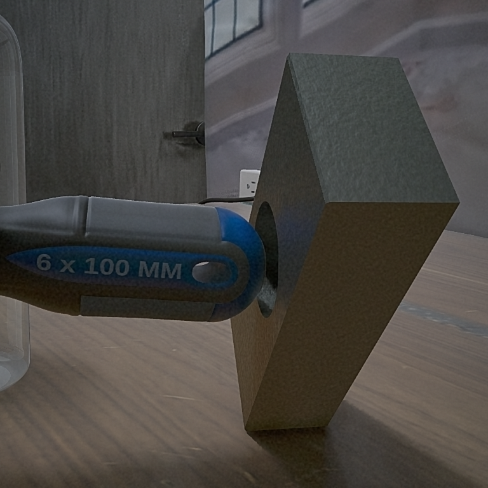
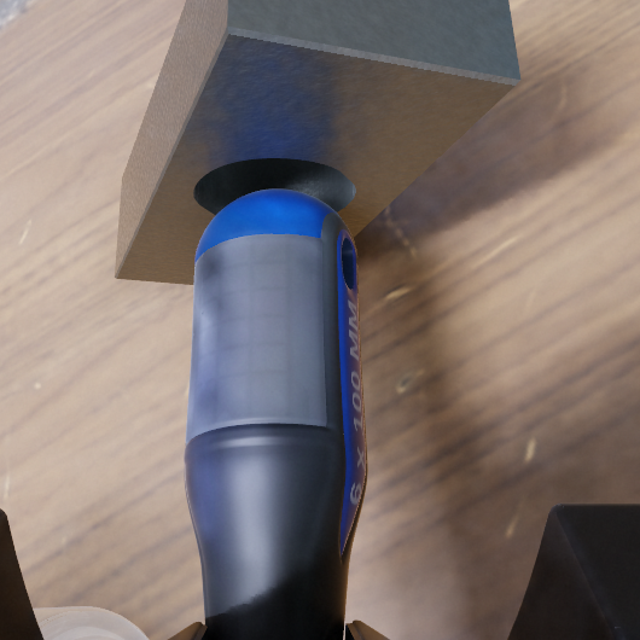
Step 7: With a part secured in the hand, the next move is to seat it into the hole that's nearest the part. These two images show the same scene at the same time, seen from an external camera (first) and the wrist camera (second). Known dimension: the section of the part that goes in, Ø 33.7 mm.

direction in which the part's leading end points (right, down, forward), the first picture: [0.97, 0.07, 0.23]
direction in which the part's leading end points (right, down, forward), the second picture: [-0.03, -0.86, 0.51]

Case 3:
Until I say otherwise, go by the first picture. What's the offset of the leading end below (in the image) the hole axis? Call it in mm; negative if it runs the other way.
+2

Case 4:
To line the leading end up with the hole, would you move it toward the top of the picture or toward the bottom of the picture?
up

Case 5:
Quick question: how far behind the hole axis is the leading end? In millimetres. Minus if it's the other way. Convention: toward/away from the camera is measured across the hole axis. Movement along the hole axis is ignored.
+1
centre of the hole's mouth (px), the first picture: [264, 259]
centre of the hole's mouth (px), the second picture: [274, 194]
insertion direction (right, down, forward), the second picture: [-0.03, -0.90, 0.43]
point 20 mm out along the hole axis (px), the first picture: [198, 260]
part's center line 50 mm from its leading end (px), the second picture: [276, 434]
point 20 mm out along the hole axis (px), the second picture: [275, 283]
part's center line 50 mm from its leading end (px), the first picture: [92, 256]
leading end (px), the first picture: [261, 267]
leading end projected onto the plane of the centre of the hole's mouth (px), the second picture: [276, 199]
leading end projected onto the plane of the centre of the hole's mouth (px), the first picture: [263, 267]

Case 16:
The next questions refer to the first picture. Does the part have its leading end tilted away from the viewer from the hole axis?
yes

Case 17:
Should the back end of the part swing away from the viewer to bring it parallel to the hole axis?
yes
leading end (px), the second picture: [276, 202]
